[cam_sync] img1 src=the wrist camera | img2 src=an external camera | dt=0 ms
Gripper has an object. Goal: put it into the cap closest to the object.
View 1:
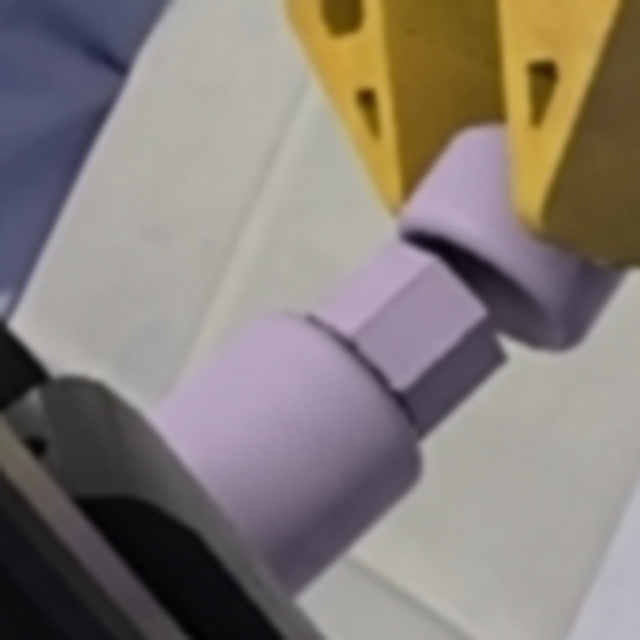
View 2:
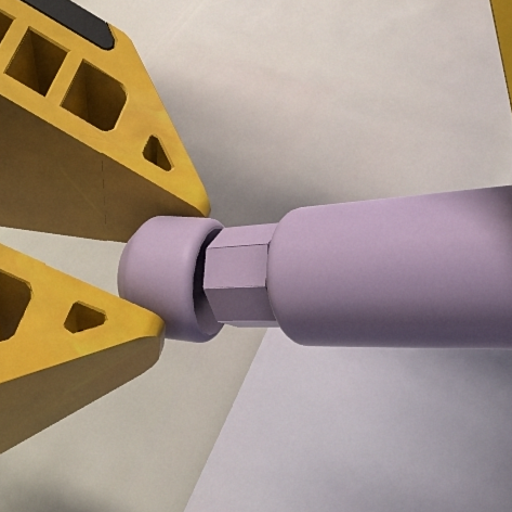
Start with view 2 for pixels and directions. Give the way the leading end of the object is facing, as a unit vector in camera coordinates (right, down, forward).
[-0.77, 0.04, 0.64]
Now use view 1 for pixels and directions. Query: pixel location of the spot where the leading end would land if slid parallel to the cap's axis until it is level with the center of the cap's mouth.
x=465, y=277
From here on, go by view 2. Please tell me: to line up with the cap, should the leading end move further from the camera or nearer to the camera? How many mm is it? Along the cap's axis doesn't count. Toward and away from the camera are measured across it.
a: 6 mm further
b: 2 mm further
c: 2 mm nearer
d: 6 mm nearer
b
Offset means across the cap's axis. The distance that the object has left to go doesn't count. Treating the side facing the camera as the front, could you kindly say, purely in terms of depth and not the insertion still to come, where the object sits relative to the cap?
In front of it
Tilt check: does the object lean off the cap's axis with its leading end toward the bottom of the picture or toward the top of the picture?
Down
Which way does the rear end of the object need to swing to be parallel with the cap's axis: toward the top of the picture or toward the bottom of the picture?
Down
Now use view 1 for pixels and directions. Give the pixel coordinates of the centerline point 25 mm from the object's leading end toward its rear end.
x=252, y=480
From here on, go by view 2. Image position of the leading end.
x=231, y=277
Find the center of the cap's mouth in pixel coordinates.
x=215, y=281
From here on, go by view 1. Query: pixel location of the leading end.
x=443, y=307
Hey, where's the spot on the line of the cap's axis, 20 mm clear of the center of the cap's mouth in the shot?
x=364, y=458
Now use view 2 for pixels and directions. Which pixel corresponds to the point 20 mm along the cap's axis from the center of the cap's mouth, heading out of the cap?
x=330, y=292
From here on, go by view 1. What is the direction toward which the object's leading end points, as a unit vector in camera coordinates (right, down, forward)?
[0.72, -0.67, 0.18]
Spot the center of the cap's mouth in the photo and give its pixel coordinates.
x=482, y=291
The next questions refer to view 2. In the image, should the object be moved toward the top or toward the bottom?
Bottom
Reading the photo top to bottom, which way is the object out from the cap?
Toward the top
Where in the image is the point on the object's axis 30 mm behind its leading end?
x=408, y=269
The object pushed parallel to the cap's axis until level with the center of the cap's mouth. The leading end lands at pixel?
x=210, y=276
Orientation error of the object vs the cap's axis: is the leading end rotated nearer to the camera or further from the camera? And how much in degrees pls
Further, 11.0°
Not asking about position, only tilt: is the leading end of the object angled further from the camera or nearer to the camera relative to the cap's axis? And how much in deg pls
Further, 11.0°
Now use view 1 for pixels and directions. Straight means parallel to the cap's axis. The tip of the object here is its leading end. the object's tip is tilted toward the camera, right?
no
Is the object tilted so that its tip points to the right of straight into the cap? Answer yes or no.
yes
